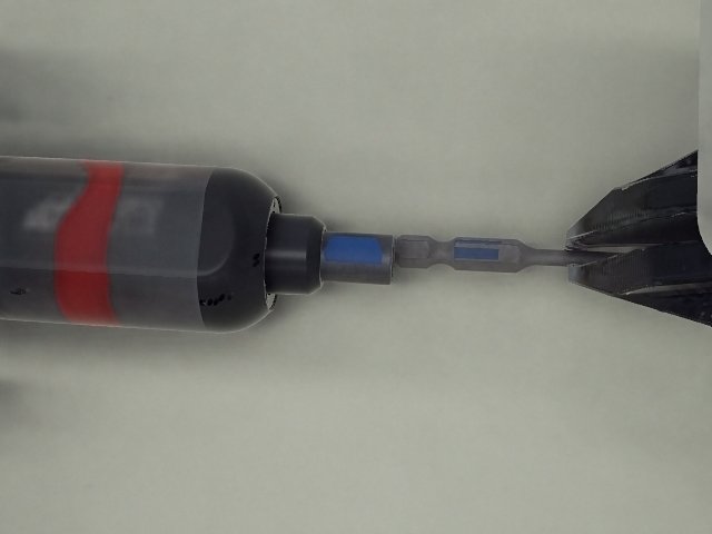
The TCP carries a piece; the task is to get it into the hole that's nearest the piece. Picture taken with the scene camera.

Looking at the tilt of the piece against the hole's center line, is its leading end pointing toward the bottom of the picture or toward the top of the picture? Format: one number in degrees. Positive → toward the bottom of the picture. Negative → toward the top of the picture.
1
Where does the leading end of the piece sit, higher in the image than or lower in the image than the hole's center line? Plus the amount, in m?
Higher, 0.0019 m
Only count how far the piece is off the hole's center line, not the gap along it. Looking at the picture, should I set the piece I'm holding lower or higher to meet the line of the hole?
lower
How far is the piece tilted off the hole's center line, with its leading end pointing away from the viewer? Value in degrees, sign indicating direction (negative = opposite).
4
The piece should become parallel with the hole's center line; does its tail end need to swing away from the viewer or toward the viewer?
Away
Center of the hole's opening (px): [392, 259]
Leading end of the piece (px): [396, 250]
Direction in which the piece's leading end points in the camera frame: [-0.99, -0.05, 0.13]
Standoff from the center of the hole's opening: 0.0004 m
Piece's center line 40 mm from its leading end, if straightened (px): [587, 261]
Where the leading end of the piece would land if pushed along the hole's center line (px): [394, 250]
